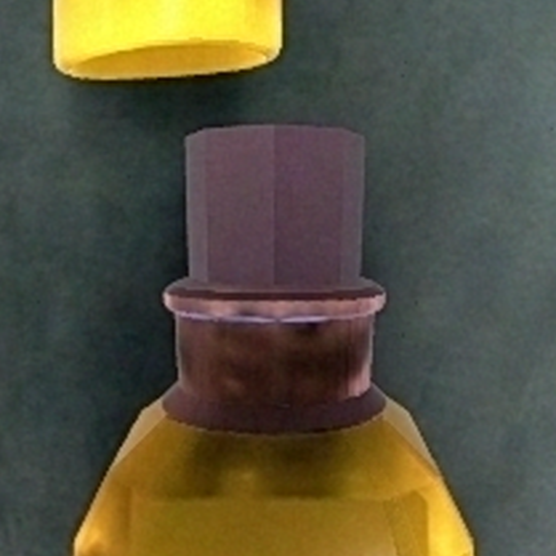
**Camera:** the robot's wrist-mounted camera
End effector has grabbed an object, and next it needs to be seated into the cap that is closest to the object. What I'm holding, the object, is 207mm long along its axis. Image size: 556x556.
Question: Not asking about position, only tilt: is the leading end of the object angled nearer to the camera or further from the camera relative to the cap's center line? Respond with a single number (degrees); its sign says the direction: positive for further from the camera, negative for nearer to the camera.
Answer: +1
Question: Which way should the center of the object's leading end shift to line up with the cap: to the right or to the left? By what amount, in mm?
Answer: 14.2 mm left
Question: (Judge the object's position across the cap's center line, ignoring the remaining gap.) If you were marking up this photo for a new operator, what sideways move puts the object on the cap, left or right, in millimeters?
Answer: Left, 14.2 mm
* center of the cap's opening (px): (167, 62)
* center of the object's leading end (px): (275, 132)
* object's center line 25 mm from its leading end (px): (274, 296)
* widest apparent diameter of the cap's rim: 194 px
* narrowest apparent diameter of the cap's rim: 31 px
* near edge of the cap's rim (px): (159, 45)
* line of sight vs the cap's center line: 79 degrees
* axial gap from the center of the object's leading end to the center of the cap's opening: 11.3 mm
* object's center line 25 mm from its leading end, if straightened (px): (275, 295)
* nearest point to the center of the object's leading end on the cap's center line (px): (169, 136)
